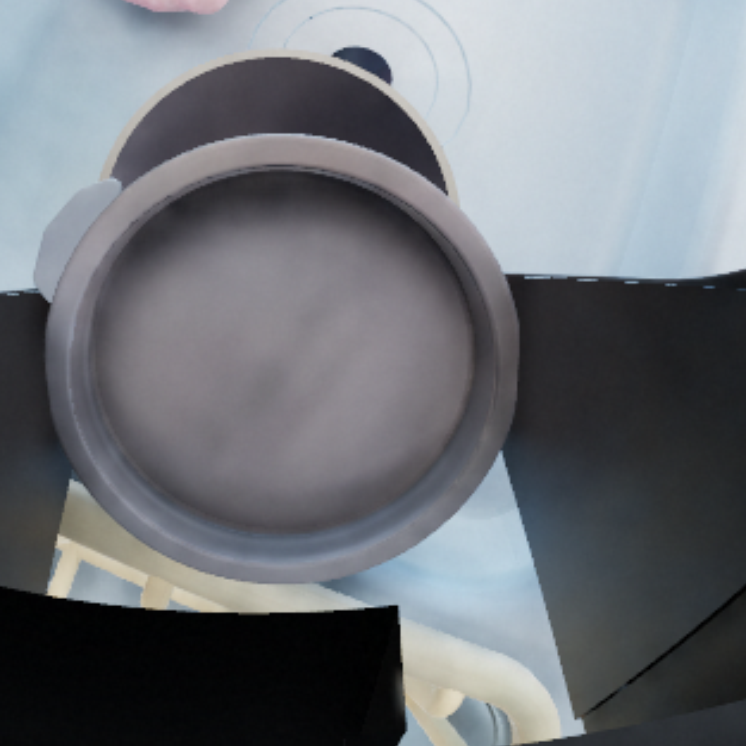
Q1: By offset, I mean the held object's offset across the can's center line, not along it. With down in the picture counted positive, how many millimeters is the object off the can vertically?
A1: 25 mm
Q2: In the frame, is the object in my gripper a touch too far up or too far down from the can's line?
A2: down
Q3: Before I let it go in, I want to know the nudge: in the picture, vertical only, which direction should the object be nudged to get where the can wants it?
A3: Up
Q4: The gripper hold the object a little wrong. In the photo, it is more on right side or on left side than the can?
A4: Right side
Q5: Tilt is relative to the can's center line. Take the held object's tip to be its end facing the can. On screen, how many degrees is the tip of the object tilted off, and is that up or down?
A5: 21.8°, up
